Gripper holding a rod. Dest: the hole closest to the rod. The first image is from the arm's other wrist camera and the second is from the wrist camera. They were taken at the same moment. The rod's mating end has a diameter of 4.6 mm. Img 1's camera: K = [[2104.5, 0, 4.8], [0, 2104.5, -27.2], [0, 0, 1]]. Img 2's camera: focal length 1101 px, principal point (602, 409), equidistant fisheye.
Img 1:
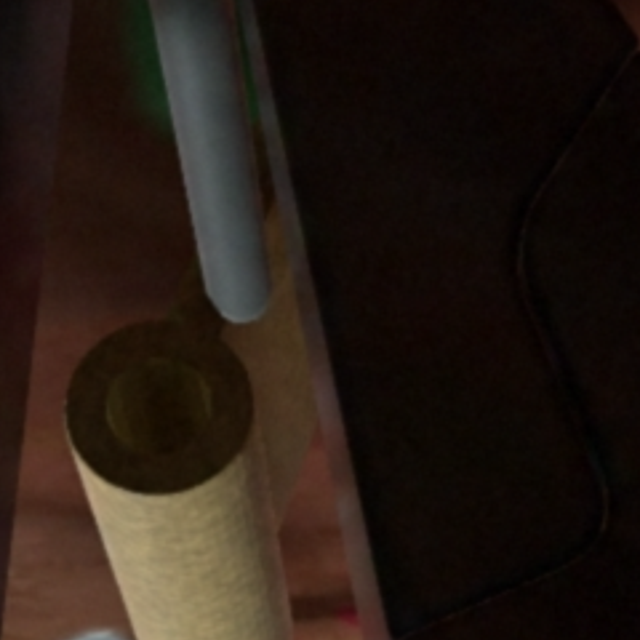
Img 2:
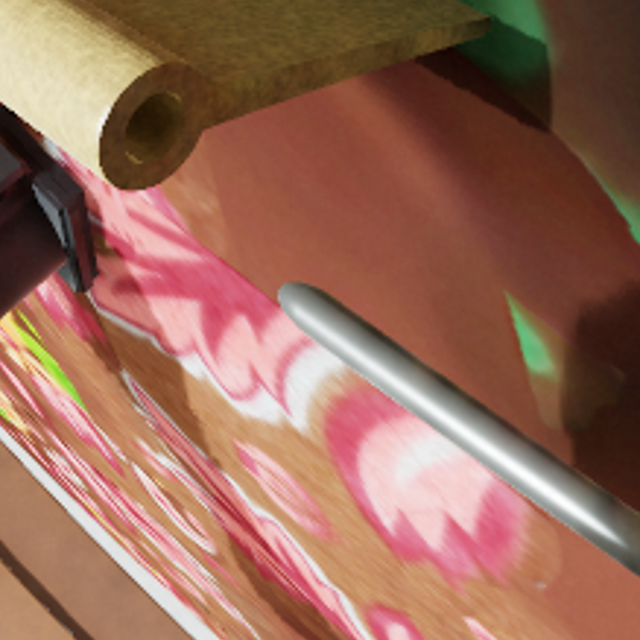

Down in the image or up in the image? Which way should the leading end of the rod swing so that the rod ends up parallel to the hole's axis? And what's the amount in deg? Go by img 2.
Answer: Down, 0.3 degrees
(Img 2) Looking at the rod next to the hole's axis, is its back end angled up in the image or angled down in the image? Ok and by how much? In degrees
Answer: Down, 0.3 degrees
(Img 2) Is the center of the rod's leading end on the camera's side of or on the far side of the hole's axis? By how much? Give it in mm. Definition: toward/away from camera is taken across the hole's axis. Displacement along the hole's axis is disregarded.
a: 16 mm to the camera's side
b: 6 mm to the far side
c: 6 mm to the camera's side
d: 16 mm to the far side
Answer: b
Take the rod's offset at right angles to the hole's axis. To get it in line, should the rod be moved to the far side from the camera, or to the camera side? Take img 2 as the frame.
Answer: To the camera side, 6 mm.
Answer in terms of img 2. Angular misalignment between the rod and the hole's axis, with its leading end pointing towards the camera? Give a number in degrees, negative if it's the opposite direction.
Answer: -0.3
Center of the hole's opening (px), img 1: (158, 405)
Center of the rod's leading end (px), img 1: (243, 309)
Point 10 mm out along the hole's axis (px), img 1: (144, 349)
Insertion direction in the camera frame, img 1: [0.16, 0.58, 0.80]
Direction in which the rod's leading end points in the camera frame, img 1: [0.17, 0.57, 0.80]
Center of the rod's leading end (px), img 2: (283, 289)
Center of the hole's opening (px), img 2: (155, 128)
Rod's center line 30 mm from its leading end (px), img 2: (516, 458)
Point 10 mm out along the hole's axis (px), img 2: (215, 169)
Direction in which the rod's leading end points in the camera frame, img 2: [-0.80, -0.54, 0.26]
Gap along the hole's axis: 21 mm
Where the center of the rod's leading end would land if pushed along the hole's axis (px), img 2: (154, 194)
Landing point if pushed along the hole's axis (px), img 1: (263, 432)
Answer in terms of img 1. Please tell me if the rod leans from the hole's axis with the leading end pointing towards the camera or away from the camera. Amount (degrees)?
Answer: Away, 0.4 degrees
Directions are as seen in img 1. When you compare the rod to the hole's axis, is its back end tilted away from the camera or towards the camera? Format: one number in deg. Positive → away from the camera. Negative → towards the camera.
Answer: -0.4
